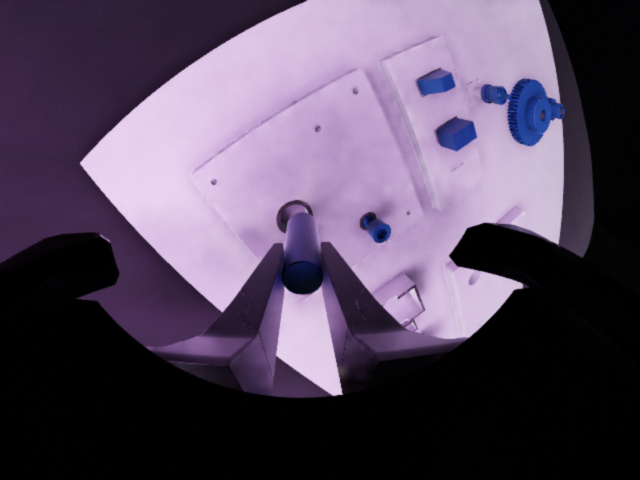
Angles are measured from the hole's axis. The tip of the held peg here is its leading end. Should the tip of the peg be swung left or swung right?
It should be swung left.
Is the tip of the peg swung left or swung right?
It's swung right.
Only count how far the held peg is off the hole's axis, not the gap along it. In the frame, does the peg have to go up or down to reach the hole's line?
It has to go down in the frame.
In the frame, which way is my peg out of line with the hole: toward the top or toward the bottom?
top
